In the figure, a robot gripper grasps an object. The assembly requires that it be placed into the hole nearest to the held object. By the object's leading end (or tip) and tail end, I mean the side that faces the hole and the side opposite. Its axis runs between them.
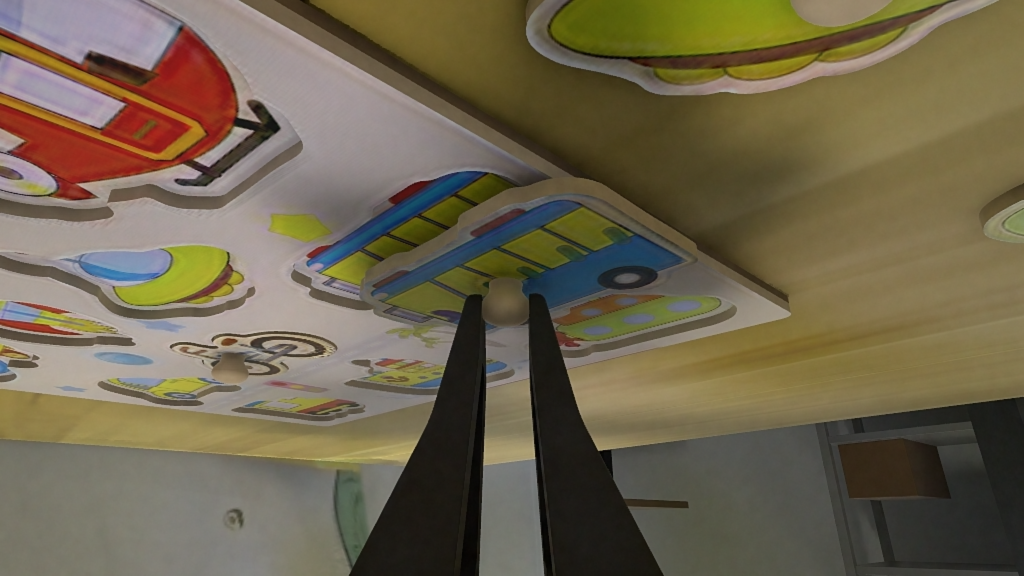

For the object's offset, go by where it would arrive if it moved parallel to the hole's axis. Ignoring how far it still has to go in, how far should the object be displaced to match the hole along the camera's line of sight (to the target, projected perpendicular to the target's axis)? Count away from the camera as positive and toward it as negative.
+3.1 mm
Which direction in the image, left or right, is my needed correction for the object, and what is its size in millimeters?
Left, 17.3 mm
